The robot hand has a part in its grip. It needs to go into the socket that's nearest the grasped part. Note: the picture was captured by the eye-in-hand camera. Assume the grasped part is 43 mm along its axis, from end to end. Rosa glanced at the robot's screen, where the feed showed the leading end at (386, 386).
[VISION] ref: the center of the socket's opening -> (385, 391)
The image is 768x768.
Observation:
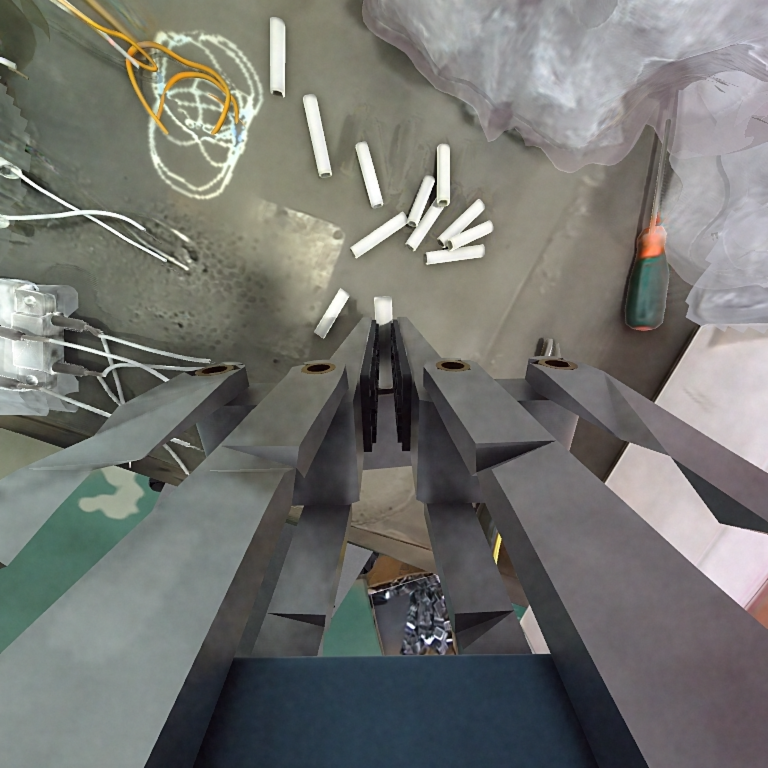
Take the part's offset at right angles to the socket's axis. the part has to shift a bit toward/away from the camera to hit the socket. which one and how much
away, 4 mm
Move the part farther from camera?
Yes
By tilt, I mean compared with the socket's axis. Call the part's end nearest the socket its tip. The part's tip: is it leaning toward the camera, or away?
away
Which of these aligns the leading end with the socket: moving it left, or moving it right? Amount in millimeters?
1 mm left
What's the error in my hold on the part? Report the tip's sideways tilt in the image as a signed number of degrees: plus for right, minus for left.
-3°
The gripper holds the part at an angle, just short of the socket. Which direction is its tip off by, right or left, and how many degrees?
Left, 3 degrees
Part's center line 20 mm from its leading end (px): (384, 346)
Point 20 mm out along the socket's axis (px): (381, 352)
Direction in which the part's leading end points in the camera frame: [0.04, 0.94, 0.34]
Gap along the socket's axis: 3 mm
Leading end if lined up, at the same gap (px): (384, 385)
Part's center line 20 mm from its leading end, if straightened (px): (382, 346)
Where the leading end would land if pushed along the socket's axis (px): (386, 393)
